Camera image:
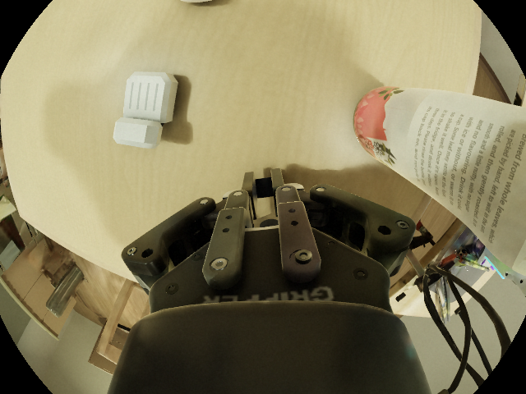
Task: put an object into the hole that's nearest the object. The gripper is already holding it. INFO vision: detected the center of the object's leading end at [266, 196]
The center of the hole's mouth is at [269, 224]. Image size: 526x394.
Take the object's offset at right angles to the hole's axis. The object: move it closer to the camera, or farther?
Closer
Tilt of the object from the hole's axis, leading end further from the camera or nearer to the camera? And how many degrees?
nearer, 25°
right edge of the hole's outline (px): [280, 223]
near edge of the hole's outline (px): [270, 231]
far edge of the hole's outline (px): [269, 219]
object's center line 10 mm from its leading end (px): [264, 184]
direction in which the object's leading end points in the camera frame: [0.14, 0.99, 0.05]
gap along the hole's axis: 22.0 mm
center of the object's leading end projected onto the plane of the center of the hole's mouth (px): [269, 219]
